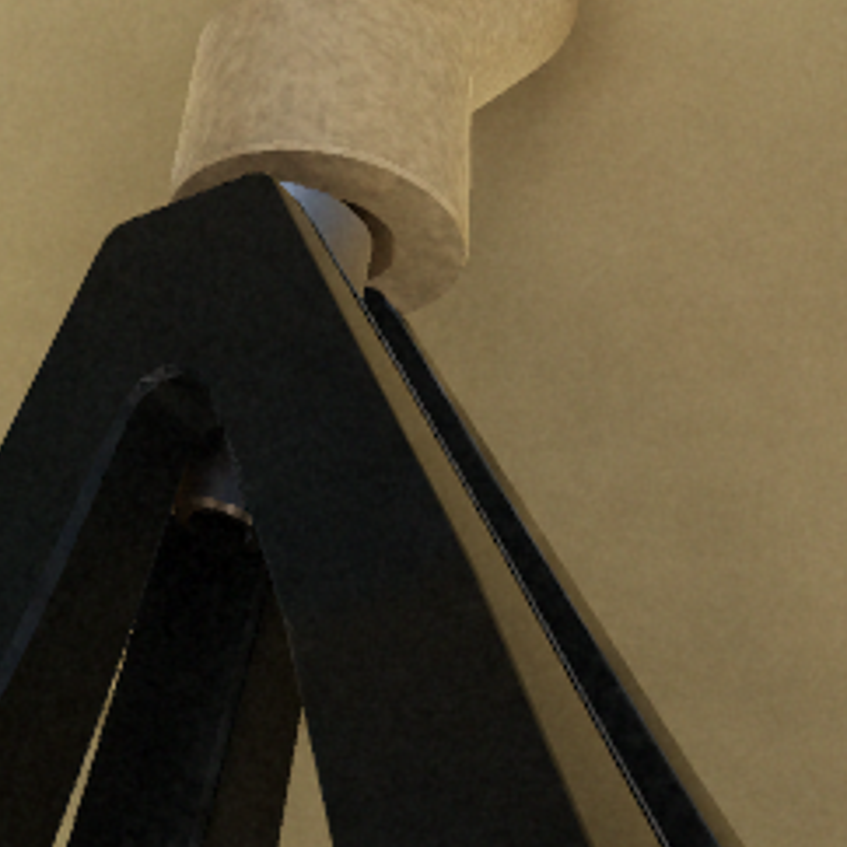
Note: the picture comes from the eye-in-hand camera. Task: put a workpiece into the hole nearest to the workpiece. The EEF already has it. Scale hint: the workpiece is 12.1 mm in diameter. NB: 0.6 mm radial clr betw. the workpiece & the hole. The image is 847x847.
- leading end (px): (295, 220)
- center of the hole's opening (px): (312, 241)
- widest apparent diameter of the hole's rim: 167 px
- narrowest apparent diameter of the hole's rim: 92 px
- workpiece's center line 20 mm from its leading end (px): (230, 476)
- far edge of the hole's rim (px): (307, 286)
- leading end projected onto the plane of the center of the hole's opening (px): (298, 190)
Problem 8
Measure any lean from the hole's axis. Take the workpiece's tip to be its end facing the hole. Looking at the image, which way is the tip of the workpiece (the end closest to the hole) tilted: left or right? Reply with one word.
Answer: right
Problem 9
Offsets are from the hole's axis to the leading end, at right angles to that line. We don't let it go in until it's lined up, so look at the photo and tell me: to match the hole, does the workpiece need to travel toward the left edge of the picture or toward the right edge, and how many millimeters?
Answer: Toward the right edge, 1.6 mm
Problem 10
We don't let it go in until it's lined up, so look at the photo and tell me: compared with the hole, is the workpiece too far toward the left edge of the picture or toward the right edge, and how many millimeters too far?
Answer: Toward the left edge, 1.6 mm
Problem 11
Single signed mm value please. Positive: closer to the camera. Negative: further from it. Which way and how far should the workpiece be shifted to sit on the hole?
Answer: -6.7
